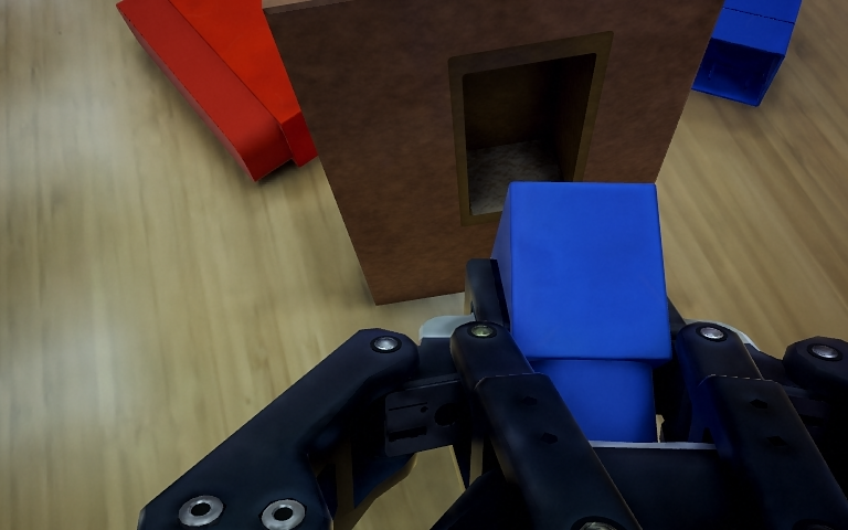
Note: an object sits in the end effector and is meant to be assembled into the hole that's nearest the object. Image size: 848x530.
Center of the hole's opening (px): (523,146)
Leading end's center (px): (557,234)
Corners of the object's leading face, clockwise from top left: (509,180), (657,182), (590,273), (486,271)
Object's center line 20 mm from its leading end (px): (560,310)
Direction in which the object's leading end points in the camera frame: [0.02, -0.95, 0.32]
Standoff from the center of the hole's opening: 29.8 mm
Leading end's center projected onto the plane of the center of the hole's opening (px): (533,143)
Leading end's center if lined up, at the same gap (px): (546,238)
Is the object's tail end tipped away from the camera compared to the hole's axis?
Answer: Yes
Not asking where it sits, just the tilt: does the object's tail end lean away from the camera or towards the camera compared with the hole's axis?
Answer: Away
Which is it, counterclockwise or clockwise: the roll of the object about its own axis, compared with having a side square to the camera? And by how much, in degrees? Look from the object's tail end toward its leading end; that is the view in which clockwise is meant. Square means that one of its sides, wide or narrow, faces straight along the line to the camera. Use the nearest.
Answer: 10.9 degrees clockwise
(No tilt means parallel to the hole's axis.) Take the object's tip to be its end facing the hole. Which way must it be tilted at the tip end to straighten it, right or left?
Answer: left
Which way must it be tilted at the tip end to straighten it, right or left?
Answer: left
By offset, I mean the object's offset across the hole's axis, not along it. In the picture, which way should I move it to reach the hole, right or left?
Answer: left
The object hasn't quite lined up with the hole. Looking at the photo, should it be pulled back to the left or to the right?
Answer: It should be pulled back to the left.
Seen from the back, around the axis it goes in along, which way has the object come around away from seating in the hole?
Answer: Clockwise
